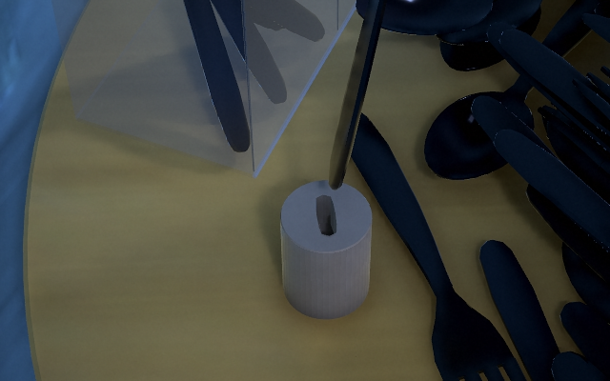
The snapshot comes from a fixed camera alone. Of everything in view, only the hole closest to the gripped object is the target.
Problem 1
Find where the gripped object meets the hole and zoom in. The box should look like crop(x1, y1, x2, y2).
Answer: crop(240, 60, 450, 270)
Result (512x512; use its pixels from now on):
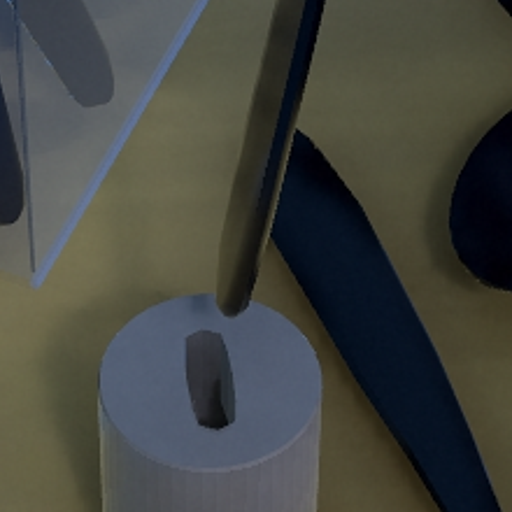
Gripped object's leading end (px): [227, 303]
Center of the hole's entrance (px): [209, 379]
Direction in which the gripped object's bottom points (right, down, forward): [-0.14, 0.66, 0.73]
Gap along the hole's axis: 14 mm
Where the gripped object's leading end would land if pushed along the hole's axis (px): [226, 374]
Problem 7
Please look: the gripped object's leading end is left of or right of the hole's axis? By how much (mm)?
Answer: 2 mm right
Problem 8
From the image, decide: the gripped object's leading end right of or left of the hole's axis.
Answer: Right
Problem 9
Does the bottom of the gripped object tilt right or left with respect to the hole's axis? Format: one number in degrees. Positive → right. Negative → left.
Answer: -9
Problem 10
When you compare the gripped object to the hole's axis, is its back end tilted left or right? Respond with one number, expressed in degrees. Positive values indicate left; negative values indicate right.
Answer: -9
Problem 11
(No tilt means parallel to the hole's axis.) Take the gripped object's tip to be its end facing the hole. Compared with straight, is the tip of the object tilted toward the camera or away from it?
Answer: The tip is tilted 3° toward the camera.
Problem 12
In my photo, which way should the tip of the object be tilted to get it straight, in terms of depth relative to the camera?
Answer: Away from the camera
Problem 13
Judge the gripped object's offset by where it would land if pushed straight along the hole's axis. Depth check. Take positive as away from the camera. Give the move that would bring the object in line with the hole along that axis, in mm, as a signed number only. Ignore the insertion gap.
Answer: -1
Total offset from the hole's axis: 2 mm
